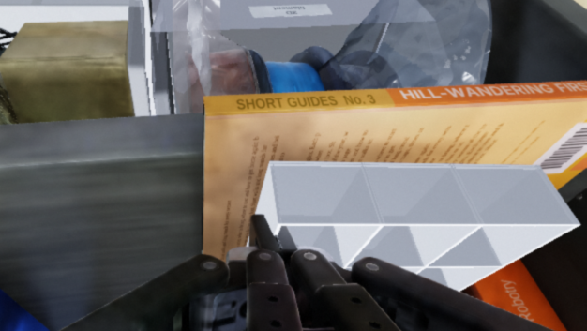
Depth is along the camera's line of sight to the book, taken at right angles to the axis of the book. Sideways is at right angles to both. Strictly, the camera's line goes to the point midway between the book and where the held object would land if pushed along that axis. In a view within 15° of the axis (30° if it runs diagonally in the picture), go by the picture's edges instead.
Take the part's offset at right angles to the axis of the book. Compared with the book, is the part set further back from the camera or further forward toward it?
Further forward
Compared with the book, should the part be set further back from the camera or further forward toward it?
Further back
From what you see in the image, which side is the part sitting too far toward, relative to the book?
The left
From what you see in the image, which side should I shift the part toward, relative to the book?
The right
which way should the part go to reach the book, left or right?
right
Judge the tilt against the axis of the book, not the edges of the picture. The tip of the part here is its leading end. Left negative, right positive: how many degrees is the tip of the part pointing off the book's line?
6°
